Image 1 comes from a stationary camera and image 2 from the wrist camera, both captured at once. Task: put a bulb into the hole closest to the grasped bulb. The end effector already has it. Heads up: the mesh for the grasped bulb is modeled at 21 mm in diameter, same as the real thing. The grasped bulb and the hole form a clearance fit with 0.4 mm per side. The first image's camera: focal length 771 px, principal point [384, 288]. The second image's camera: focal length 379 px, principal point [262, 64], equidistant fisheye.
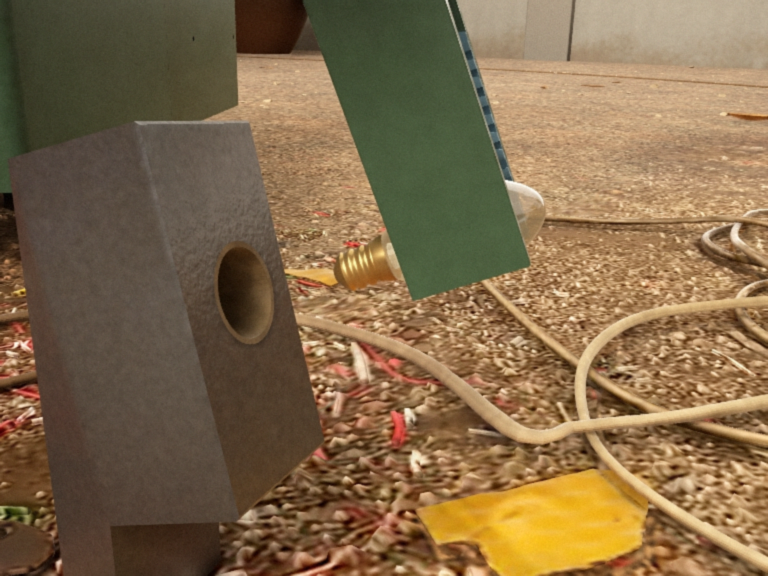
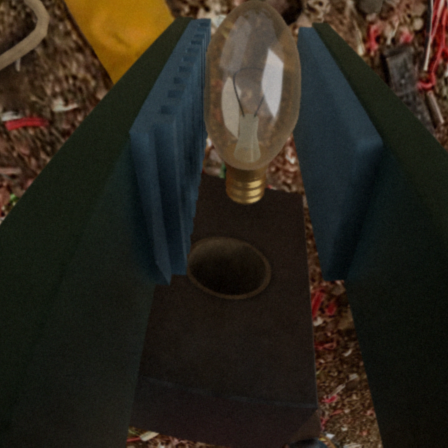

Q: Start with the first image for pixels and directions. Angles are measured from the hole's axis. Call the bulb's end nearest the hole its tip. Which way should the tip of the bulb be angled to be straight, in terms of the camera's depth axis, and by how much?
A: Away from the camera, 7.5°

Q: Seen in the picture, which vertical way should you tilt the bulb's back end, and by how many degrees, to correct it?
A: Down, 8.7°
